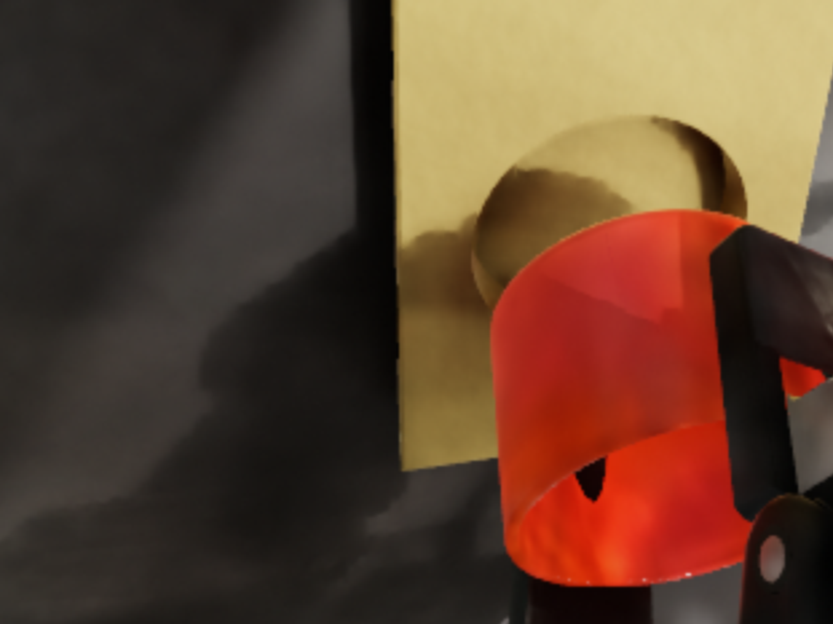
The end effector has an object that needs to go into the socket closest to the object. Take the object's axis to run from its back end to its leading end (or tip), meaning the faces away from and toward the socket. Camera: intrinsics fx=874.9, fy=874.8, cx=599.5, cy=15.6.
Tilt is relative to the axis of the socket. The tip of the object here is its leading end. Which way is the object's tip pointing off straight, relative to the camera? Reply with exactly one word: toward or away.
toward
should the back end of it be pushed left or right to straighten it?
right
